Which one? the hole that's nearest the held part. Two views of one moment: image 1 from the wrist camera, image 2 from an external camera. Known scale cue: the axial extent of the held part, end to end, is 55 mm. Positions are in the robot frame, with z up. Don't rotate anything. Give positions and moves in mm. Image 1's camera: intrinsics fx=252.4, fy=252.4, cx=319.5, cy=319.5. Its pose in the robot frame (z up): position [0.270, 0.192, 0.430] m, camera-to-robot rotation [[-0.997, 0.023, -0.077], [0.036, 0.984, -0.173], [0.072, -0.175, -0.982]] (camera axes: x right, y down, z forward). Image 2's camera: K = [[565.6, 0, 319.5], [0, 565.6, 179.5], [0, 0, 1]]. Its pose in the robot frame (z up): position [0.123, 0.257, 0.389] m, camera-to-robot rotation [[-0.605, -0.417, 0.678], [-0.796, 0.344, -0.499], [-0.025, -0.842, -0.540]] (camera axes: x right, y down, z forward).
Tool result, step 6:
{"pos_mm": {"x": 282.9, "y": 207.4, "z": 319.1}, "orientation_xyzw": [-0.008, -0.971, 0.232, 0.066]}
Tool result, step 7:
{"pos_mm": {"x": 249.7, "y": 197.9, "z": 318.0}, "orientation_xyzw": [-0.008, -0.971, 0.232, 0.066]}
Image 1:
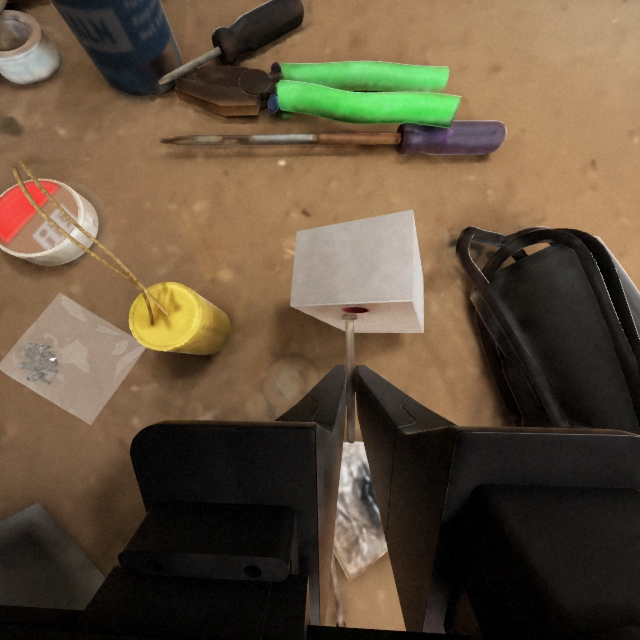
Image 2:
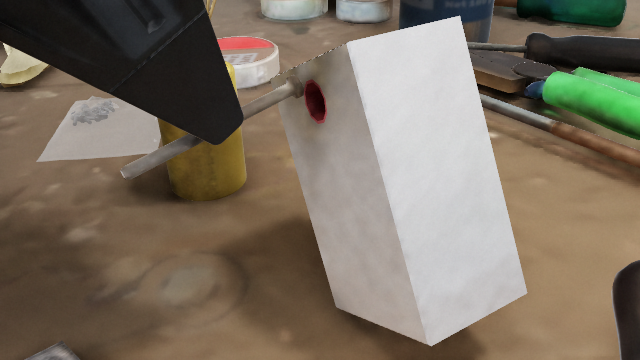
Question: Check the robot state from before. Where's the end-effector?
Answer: {"x": 249.7, "y": 197.9, "z": 318.0}
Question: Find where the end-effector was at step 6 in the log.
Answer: {"x": 282.9, "y": 207.4, "z": 319.1}
